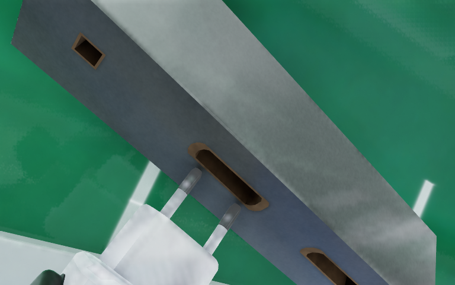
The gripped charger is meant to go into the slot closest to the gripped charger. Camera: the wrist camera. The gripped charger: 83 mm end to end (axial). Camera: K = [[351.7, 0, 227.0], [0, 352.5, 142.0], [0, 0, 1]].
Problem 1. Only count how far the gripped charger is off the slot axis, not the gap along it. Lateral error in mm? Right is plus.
-1.5 mm
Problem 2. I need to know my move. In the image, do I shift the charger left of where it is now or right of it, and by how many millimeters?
Right of it, 1.5 mm
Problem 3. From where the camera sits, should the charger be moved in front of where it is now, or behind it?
in front
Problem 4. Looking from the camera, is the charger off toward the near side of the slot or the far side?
Far side
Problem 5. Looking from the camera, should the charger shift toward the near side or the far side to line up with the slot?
Near side
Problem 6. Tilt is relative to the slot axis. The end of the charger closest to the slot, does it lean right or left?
It leans right.
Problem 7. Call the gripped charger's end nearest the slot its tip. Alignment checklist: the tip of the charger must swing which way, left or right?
left
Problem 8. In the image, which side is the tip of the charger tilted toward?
Right
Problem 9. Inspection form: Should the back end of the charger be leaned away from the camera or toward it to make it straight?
The back end should be leaned 14° toward the camera.
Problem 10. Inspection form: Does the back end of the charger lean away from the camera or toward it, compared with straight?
The back end leans 14° away from the camera.
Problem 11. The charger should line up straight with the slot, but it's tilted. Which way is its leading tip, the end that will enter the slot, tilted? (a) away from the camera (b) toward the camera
b
